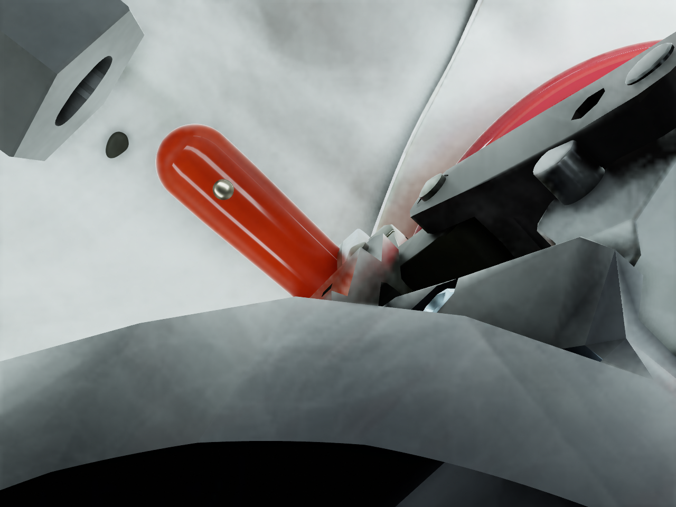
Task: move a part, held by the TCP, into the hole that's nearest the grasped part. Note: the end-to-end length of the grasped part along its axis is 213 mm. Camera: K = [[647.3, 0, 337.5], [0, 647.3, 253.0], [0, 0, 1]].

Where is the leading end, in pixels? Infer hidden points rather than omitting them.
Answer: [165, 136]

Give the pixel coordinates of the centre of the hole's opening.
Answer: [84, 91]

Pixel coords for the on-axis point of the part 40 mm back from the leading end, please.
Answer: [297, 255]

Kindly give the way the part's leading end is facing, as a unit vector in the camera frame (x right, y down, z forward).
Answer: [-0.70, -0.65, -0.28]

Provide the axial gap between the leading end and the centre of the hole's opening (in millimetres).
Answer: 18.4 mm

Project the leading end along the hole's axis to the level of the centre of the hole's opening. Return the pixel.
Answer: [95, 81]

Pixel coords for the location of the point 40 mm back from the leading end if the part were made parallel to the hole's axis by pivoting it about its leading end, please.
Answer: [308, 247]

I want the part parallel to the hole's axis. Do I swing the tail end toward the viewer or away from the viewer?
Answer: toward

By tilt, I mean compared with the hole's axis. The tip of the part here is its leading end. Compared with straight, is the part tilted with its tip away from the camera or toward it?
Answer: It's tilted with its tip toward the camera.

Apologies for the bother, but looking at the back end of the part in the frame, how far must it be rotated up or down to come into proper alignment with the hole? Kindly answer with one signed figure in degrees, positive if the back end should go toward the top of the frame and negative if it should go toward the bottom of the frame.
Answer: +4.3°
